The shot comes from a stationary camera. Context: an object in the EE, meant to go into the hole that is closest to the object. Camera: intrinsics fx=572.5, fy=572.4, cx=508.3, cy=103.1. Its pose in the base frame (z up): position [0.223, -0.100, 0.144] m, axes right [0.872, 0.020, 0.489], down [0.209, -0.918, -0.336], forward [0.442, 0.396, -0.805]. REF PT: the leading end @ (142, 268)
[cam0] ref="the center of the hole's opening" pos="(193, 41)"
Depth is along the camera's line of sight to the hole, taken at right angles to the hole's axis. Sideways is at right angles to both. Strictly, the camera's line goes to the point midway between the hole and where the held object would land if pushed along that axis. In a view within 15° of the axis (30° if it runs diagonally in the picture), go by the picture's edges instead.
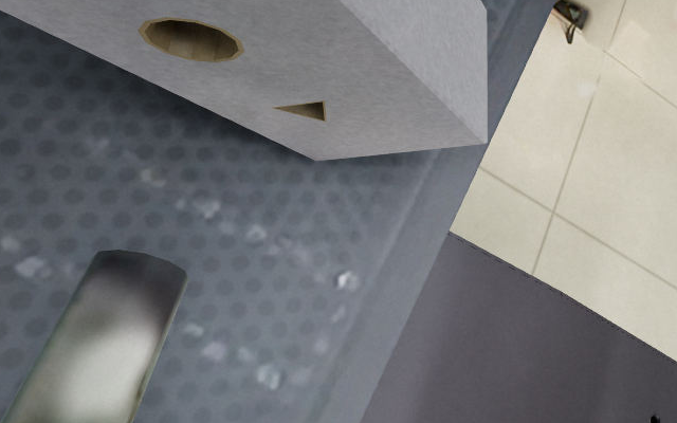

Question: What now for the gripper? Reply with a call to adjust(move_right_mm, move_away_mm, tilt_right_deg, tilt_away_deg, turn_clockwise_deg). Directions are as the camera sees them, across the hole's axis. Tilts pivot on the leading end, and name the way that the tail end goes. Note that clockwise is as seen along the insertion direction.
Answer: adjust(0.3, 0.0, 13, 13, 0)

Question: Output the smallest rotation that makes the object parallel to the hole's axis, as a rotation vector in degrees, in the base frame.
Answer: [14, 1, 12]

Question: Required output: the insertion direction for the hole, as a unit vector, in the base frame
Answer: [-0.04, 1.00, 0.00]

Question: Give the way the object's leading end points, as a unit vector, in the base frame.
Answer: [0.17, 0.96, -0.23]

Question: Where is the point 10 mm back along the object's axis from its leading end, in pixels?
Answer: (101, 352)

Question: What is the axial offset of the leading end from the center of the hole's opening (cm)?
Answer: 3.2

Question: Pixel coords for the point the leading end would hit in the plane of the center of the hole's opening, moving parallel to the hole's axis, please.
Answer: (191, 40)

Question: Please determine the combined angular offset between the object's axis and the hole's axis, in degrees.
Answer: 18
